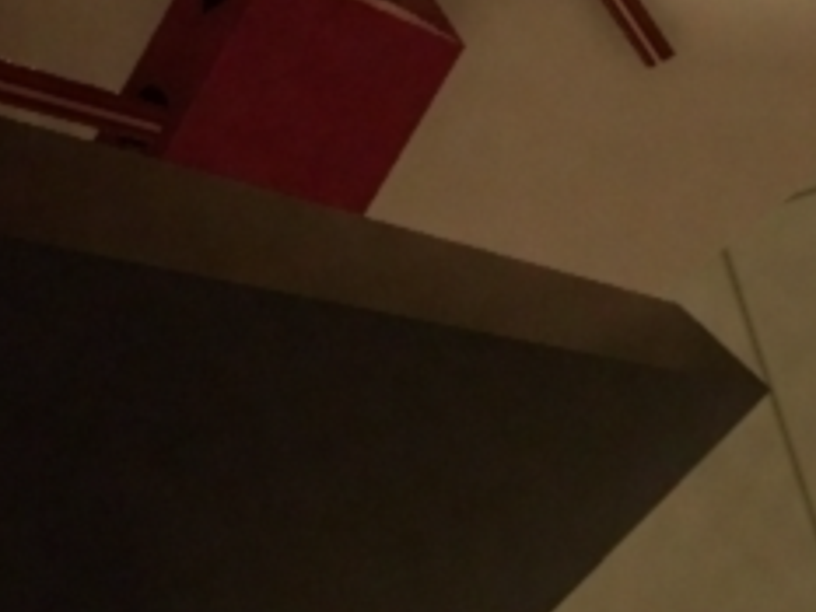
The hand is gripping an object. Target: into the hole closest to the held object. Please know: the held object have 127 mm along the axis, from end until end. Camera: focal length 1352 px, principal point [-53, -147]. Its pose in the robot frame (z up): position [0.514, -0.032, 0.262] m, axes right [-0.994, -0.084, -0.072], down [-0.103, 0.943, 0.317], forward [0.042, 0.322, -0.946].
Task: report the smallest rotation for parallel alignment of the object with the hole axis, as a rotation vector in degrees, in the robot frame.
[0, 0, 0]

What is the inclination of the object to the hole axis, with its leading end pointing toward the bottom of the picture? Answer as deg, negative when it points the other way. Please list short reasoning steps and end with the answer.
Leading end at [159, 125]
30 mm back along its center line: [20, 86]
If it were straight, that would be at [20, 85]
The difference has a component of 1.7 px toward the bottom of the picture
At about 7.29 px/mm, that's 1.7 / 7.29 = 0.2 mm
Its rear end leans asin(0.2 / 30) = 0° that way
Answer: 0

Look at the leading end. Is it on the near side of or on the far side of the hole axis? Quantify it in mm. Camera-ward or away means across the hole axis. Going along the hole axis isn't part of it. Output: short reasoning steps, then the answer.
Leading end at [159, 125], hole at [143, 118]
Gap along the axis ≈ 1.9 mm
Pushed straight in, it lands at [167, 127]
Its miss has a component of 25.7 px to the near side
Scale that way ≈ 4.99 px/mm
Offset = 25.7 / 4.99 = 5.2 mm
Answer: 5.2 mm to the near side

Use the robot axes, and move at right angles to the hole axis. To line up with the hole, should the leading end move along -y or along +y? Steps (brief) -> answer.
Move toward the bottom of the picture ≈ -0.3 mm, along [0.17, 0.87, 0.46]
Move to the far side ≈ 5.1 mm, along [0.65, 0.25, -0.71]
y: -0.3 × 0.87 + 5.1 × 0.25 = 1.0 mm
Answer: +y

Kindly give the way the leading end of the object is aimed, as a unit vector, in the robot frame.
[-0.74, 0.42, -0.53]
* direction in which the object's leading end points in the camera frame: [0.74, 0.30, 0.61]
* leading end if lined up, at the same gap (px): [135, 116]
